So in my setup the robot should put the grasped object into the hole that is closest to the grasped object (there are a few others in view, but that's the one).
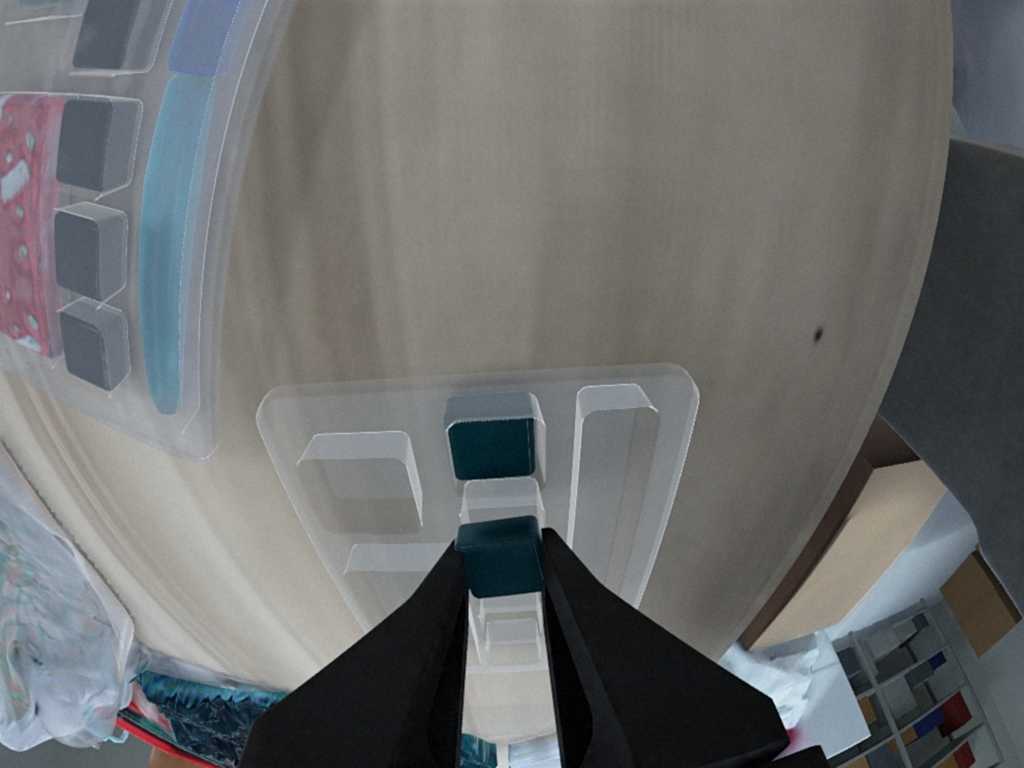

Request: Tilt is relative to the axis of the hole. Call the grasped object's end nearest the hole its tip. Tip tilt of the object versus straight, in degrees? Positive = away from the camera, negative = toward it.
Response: +10°

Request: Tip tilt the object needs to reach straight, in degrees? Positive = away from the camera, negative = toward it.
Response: -10°

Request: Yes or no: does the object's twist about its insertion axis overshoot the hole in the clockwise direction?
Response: No

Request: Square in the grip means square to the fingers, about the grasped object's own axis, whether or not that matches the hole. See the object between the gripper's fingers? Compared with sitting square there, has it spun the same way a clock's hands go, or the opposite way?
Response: It has spun the opposite way to a clock's hands, by 11°.

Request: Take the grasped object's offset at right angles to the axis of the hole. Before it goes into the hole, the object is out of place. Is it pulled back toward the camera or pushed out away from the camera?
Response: Pulled back

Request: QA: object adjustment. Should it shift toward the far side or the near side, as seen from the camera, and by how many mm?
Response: Far side, 2.7 mm

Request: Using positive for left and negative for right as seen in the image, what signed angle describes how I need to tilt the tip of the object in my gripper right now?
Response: 3°

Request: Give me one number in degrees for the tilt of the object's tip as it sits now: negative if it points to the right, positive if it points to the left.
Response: -3°

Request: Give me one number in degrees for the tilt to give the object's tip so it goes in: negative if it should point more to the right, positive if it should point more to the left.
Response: +3°
